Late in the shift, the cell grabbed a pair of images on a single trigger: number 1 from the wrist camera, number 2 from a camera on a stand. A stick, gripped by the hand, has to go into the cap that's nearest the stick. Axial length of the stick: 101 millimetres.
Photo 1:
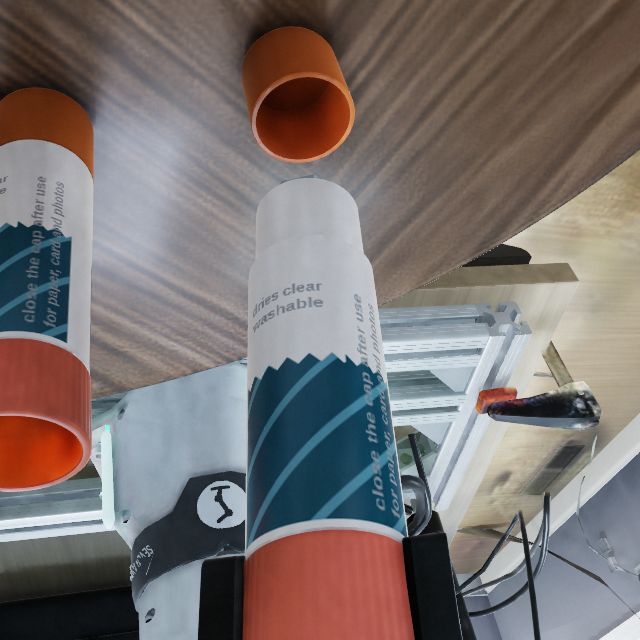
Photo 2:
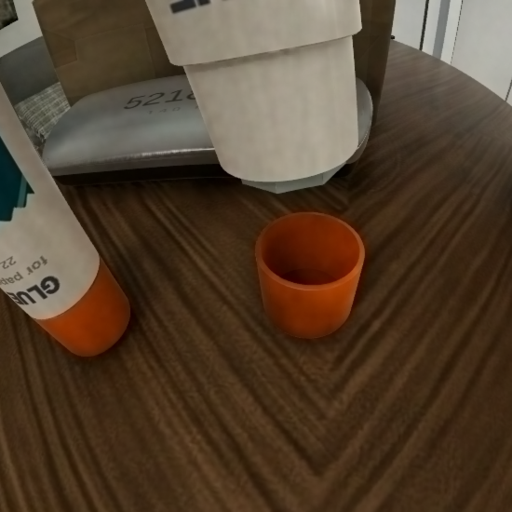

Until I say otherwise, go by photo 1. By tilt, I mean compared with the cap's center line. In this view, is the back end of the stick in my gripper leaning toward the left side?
Yes
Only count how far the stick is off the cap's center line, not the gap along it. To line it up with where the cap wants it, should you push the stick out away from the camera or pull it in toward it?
Pull in
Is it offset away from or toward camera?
Away
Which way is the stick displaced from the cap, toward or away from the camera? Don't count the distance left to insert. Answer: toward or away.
away
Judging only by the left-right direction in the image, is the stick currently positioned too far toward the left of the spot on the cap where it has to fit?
Yes
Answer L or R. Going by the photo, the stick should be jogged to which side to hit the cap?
R
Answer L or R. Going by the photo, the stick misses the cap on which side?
L
